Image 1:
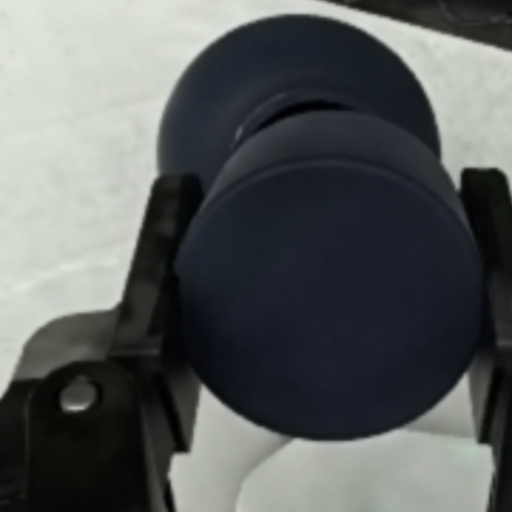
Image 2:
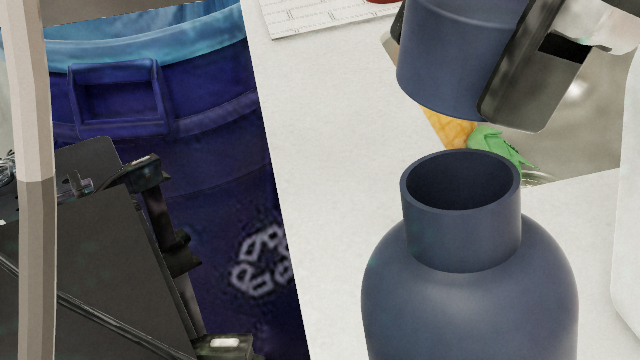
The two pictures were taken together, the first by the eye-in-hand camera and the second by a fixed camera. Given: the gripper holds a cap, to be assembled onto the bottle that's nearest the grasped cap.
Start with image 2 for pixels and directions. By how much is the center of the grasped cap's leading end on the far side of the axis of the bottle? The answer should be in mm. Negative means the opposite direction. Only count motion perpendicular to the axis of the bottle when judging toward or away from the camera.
2.3

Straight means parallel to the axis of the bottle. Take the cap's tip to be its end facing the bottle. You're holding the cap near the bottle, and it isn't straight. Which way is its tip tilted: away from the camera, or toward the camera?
away

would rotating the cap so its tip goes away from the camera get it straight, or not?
no

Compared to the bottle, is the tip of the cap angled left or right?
Left.
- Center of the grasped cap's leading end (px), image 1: x=335, y=236
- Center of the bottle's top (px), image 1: x=319, y=183
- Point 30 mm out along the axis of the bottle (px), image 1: x=336, y=205
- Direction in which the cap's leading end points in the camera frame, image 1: [-0.01, -0.38, 0.93]
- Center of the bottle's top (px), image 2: x=458, y=179
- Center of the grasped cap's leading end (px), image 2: x=469, y=84
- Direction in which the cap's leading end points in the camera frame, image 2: [-0.07, 0.80, 0.59]
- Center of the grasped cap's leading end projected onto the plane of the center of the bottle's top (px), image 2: x=473, y=174
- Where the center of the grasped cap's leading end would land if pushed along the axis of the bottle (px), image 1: x=318, y=208

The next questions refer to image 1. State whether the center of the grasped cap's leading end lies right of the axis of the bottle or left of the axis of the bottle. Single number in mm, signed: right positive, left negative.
-0.3

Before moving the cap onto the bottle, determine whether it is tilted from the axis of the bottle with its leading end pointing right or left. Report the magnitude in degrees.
8° right

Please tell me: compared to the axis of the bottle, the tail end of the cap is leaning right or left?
Left
